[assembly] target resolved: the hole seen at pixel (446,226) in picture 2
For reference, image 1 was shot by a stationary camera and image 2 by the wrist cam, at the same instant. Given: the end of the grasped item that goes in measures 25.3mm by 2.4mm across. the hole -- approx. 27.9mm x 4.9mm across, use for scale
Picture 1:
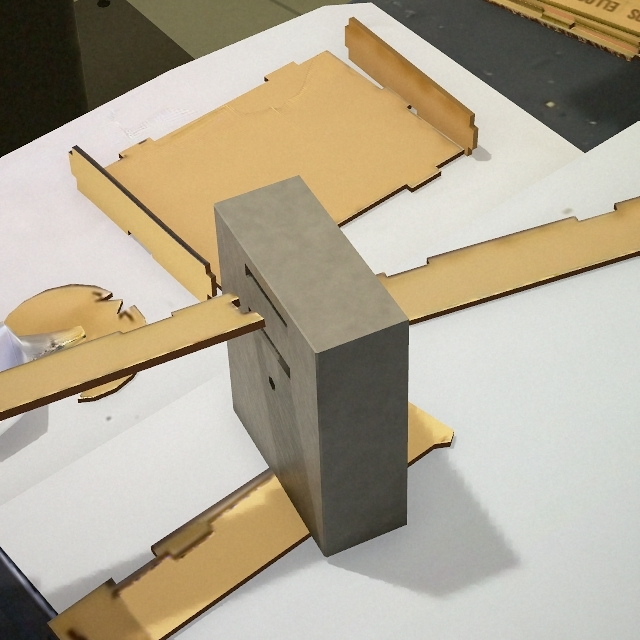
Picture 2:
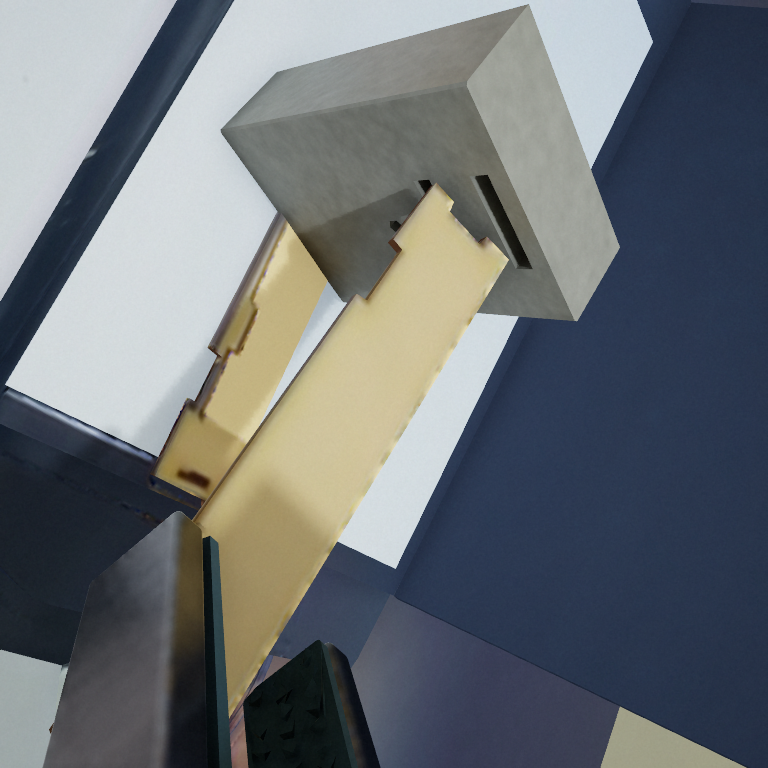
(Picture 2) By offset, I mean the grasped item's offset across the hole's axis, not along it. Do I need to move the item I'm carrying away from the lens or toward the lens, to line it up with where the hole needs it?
I need to move it away from the lens.

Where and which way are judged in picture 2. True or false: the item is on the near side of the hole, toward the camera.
True

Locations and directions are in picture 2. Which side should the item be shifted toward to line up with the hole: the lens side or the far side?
the far side

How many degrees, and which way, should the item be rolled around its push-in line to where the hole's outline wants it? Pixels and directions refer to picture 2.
21.9° clockwise.

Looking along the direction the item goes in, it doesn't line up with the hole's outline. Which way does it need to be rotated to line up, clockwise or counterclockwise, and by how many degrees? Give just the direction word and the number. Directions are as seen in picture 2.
clockwise 21.9

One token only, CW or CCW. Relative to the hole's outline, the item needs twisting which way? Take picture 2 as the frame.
CW

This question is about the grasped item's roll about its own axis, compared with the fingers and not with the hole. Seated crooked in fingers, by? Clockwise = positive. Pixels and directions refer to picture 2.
-8.6°

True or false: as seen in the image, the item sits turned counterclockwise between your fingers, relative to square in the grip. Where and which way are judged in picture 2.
True

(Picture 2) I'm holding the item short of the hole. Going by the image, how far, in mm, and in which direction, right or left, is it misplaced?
4.3 mm, right
